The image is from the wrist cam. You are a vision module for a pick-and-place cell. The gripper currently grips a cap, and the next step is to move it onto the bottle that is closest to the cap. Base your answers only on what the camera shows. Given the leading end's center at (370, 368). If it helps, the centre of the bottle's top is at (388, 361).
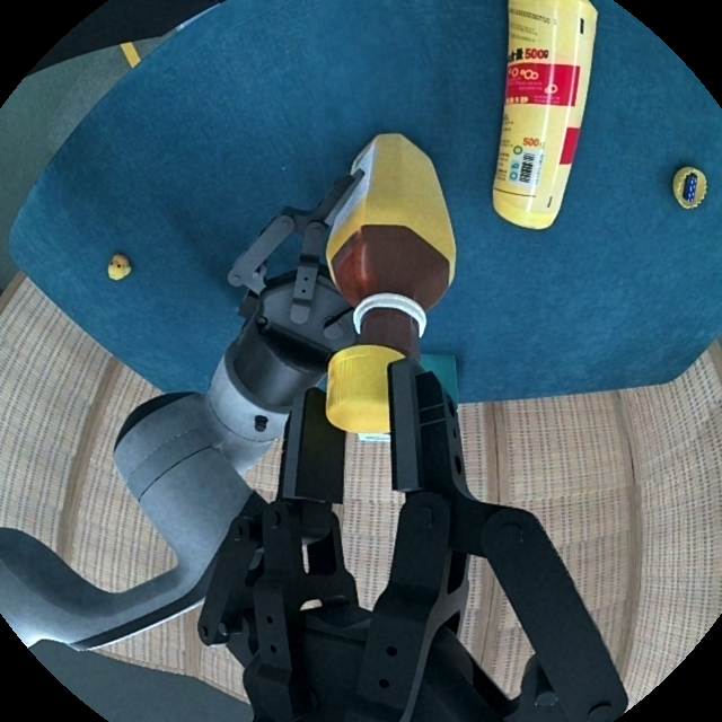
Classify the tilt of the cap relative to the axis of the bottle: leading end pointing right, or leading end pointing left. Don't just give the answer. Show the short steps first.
Leading end at (370, 368)
10 mm back along its center line: (370, 393)
If it were straight, that would be at (368, 393)
The difference has a component of 2.5 px right
At about 2.95 px/mm, that's 2.5 / 2.95 = 0.8 mm
Its back end leans asin(0.8 / 10) = 5° that way, so its leading end points left
Answer: left

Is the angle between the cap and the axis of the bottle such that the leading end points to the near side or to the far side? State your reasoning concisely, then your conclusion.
Leading end at (370, 368)
10 mm back along its center line: (370, 393)
If it were straight, that would be at (368, 393)
The difference has a component of 0.4 px to the near side
At about 1.3 px/mm, that's 0.4 / 1.3 = 0.3 mm
Its back end leans asin(0.3 / 10) = 2° that way, so its leading end points to the far side
Answer: far side

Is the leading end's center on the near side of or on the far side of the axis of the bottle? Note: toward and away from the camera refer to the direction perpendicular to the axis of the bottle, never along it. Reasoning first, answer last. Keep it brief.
Leading end at (370, 368), bottle at (388, 361)
Gap along the axis ≈ 6.9 mm
Pushed straight on, it lands at (372, 352)
Its miss has a component of 8.0 px to the near side
Scale that way ≈ 1.45 px/mm
Offset = 8.0 / 1.45 = 5.5 mm
Answer: near side

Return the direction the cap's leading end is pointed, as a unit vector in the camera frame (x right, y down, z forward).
[0.01, -0.83, 0.56]
